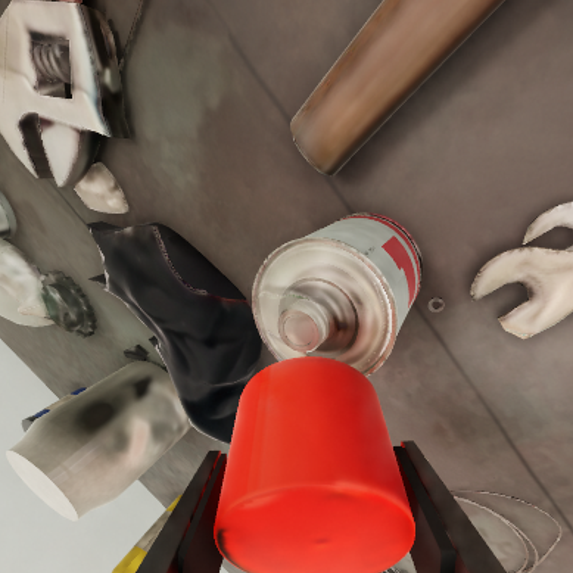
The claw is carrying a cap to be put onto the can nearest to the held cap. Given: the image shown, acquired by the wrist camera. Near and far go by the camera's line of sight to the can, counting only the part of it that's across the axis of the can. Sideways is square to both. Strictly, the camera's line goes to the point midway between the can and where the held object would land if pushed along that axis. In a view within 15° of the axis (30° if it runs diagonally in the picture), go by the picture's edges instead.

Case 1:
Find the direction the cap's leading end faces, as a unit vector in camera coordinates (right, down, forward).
[0.01, -0.58, 0.81]
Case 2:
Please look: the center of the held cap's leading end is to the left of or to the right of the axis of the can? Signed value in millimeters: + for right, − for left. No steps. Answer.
25.7
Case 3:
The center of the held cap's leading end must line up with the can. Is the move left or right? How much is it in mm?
25.7 mm left
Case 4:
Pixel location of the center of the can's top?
(297, 331)
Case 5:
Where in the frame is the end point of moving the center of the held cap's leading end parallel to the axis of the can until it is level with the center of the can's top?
(329, 383)
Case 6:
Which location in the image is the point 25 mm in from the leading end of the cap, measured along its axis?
(310, 466)
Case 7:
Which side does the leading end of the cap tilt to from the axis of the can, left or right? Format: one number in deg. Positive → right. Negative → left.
-22.8
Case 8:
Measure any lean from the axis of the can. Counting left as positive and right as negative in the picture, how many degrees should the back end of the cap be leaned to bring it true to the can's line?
22.8°
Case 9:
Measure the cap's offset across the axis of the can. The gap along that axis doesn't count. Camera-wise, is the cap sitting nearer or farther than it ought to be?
farther
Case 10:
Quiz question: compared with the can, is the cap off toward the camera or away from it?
Away from it
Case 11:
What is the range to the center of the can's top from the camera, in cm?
14.2 cm
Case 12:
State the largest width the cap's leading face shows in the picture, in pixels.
141
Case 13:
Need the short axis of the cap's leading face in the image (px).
103
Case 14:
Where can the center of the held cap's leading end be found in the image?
(308, 414)
